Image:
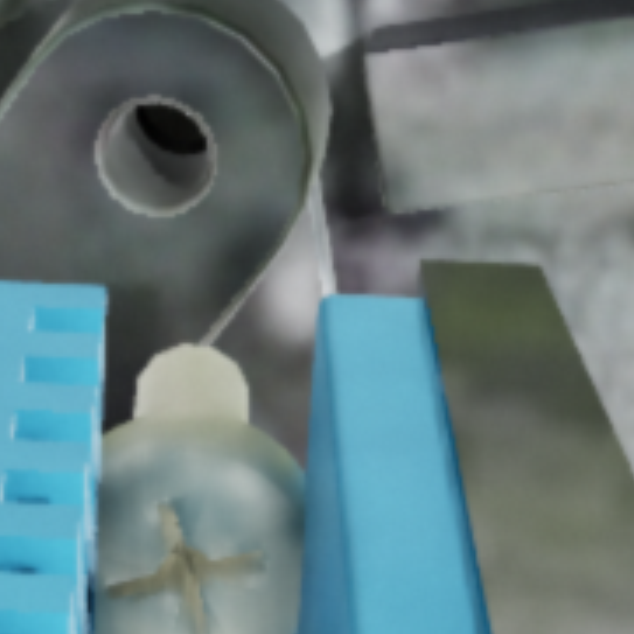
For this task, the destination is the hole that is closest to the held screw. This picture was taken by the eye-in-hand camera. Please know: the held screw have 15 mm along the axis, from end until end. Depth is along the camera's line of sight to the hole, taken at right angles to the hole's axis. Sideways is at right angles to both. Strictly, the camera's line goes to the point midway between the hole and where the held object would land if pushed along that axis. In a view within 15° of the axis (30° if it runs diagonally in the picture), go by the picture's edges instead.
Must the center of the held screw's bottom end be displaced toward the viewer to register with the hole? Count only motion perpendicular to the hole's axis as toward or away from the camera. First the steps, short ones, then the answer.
Leading end at (192, 393), hole at (156, 156)
Gap along the axis ≈ 12.2 mm
Pushed straight in, it lands at (238, 279)
Its miss has a component of 74.8 px away from the viewer
Scale that way ≈ 24.78 px/mm
Offset = 74.8 / 24.78 = 3.0 mm
So: yes
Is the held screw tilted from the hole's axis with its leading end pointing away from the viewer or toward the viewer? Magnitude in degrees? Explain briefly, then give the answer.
Leading end at (192, 393)
10 mm back along its center line: (187, 506)
If it were straight, that would be at (145, 507)
The difference has a component of 17.9 px toward the viewer
At about 28.51 px/mm, that's 17.9 / 28.51 = 0.6 mm
Its back end leans asin(0.6 / 10) = 3° that way, so its leading end points away from the viewer
So: 3° away
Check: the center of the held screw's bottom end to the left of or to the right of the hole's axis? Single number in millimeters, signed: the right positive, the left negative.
4.8
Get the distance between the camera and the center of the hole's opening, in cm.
11.0 cm
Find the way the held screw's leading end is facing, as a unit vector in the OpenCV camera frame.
[0.02, -0.44, 0.90]
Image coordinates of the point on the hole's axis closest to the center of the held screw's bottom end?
(100, 259)
